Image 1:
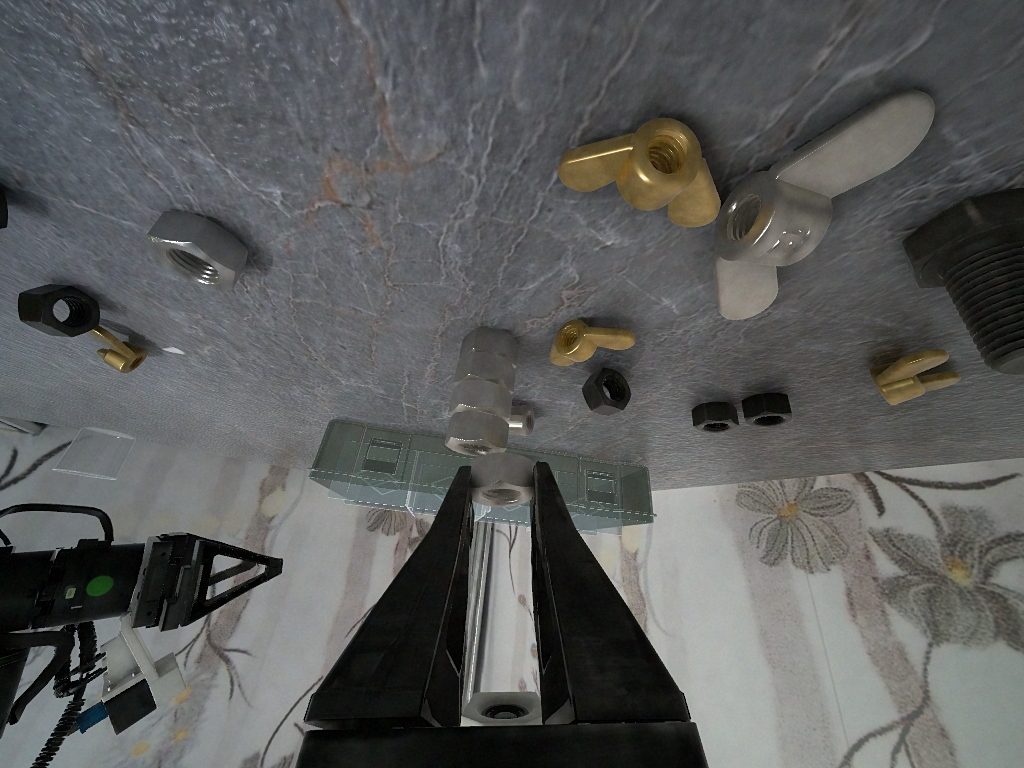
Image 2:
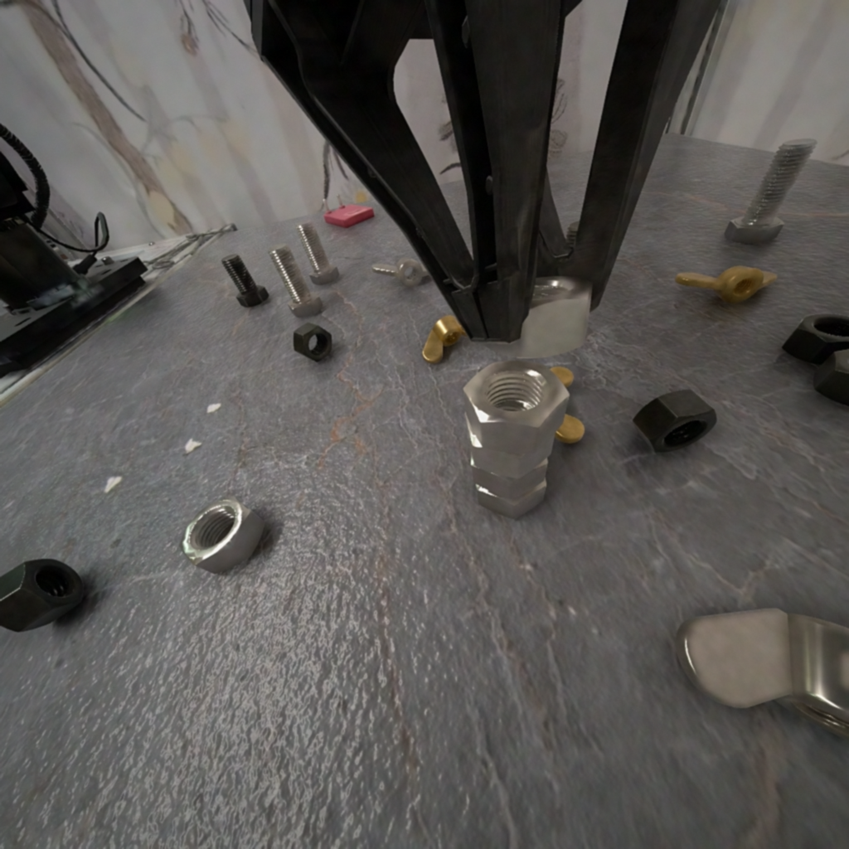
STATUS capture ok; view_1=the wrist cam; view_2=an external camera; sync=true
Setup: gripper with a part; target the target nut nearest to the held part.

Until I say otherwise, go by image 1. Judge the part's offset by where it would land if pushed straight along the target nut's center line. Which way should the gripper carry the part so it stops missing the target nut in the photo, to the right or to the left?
It should carry it to the left.

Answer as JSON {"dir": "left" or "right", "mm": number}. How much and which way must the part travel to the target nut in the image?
{"dir": "left", "mm": 11}

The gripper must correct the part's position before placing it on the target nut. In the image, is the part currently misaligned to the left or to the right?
To the right

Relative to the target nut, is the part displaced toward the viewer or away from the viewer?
Toward the viewer

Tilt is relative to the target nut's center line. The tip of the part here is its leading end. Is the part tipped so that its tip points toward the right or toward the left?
Its tip points toward the left.

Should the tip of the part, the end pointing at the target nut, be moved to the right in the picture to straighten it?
Yes

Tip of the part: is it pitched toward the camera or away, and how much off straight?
Away, 12°

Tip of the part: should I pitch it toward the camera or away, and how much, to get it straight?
Toward, 12°

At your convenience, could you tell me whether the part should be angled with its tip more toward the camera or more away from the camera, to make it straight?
Toward
